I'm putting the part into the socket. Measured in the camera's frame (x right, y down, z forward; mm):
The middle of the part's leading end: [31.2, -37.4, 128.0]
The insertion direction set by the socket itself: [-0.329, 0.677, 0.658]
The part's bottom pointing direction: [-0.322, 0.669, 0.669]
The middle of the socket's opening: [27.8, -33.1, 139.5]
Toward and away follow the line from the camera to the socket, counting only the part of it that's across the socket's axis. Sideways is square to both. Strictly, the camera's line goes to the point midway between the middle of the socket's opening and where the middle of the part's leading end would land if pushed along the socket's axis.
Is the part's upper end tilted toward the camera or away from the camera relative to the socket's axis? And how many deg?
Toward, 1°
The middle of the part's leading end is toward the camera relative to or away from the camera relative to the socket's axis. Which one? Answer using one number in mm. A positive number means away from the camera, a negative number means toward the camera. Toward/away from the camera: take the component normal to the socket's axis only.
-4.9
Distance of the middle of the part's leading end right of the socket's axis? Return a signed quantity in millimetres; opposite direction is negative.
1.6
